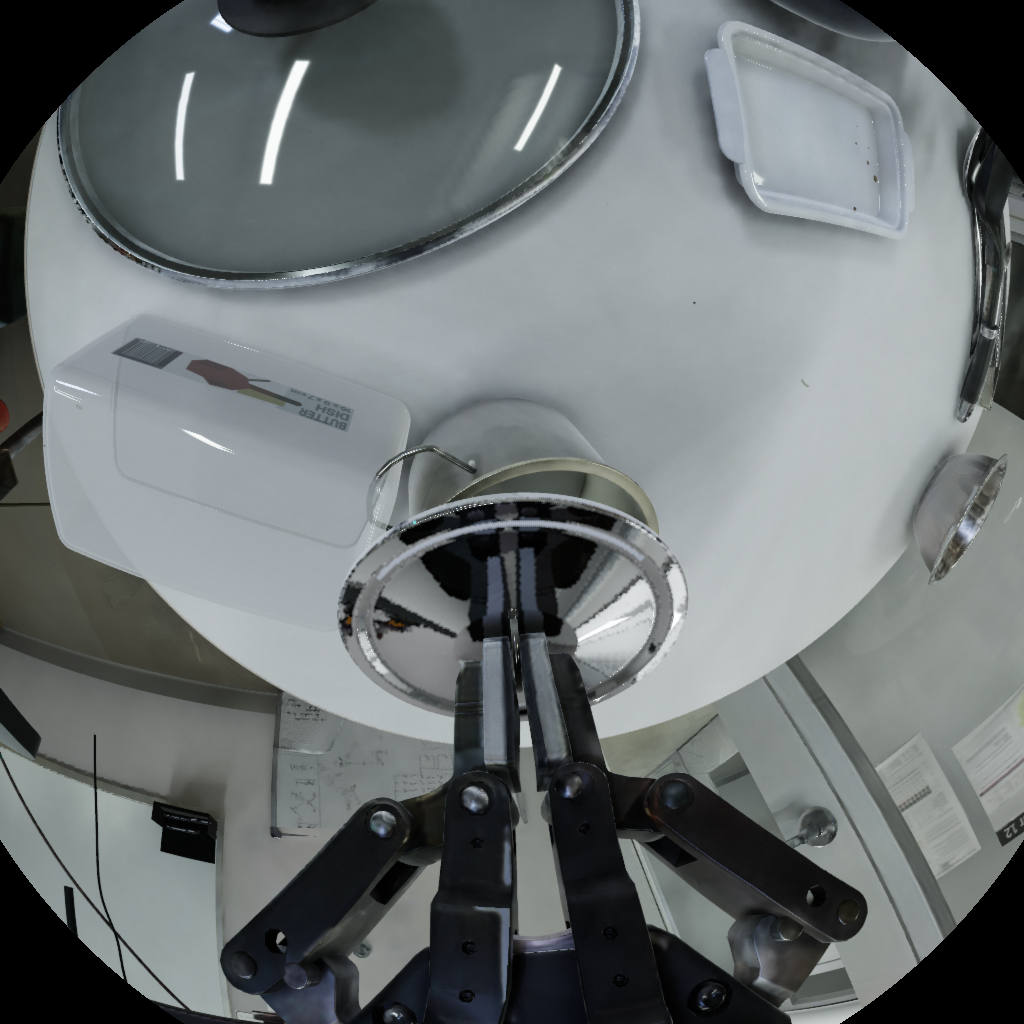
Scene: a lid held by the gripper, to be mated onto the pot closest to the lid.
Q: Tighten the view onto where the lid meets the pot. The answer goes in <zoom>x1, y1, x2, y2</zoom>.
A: <zoom>240, 240, 820, 820</zoom>
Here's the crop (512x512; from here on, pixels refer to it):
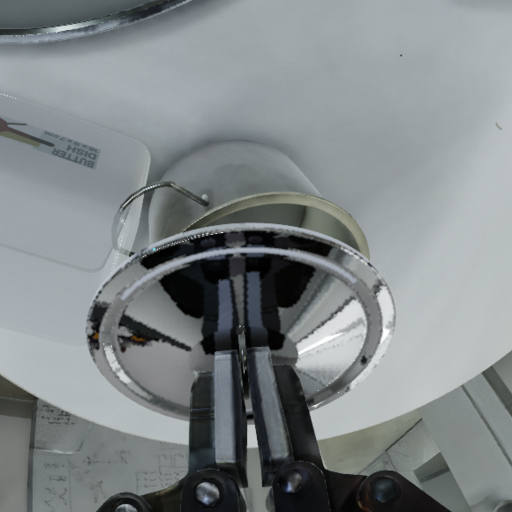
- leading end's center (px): (243, 351)
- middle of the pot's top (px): (263, 299)
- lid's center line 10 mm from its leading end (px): (245, 377)
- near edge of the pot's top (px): (234, 201)
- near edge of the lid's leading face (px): (193, 228)
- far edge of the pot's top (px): (282, 361)
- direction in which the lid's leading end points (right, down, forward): [-0.06, -0.59, 0.81]
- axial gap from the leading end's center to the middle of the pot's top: 32.5 mm
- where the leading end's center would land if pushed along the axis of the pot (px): (223, 286)

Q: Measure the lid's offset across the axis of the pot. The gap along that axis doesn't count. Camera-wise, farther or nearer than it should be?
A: Nearer

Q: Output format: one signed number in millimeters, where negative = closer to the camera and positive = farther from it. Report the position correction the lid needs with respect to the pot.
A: 14.9

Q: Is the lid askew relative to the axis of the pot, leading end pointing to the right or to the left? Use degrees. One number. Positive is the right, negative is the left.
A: +9

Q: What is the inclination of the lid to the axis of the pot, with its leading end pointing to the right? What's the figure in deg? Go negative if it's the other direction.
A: +9

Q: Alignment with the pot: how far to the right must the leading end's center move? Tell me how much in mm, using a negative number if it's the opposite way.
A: +13.3

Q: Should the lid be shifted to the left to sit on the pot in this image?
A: No
